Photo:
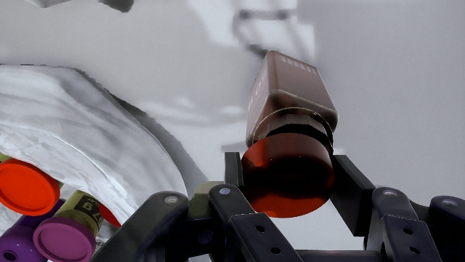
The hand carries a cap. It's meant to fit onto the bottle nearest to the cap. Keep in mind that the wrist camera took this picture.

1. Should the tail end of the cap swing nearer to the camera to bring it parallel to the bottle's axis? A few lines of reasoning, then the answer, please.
If it were straight, the cap would be seen about 35° from end-on
It's seen about 45° from end-on
Its tail end leans 45 - 35 = 10° further from the camera, so its leading end points nearer to the camera
Final answer: Yes
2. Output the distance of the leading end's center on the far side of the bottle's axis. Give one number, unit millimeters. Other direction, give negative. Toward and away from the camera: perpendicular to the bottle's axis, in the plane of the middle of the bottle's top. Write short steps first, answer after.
Leading end at (284,167), bottle at (294,156)
Gap along the axis ≈ 6.6 mm
Pushed straight on, it lands at (283,160)
Its miss has a component of 1.7 px further from the camera
Scale that way ≈ 1.67 px/mm
Offset = 1.7 / 1.67 = 1.0 mm
Final answer: 1.0
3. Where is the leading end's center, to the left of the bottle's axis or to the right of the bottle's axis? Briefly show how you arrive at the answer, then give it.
Leading end at (284,167), bottle at (294,156)
Gap along the axis ≈ 6.6 mm
Pushed straight on, it lands at (283,160)
Its miss has a component of 11.6 px to the left
Scale that way ≈ 2.01 px/mm
Offset = 11.6 / 2.01 = 5.8 mm
Final answer: Left
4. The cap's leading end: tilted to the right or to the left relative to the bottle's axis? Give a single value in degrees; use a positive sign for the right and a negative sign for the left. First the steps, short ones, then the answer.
Leading end at (284,167)
10 mm back along its center line: (287,182)
If it were straight, that would be at (285,180)
The difference has a component of 1.2 px to the right
At about 2.18 px/mm, that's 1.2 / 2.18 = 0.6 mm
Its tail end leans asin(0.6 / 10) = 3° that way, so its leading end points to the left
Final answer: -3
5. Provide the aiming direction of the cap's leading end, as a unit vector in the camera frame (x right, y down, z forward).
[-0.01, -0.62, 0.79]
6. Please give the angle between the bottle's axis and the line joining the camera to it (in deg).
34
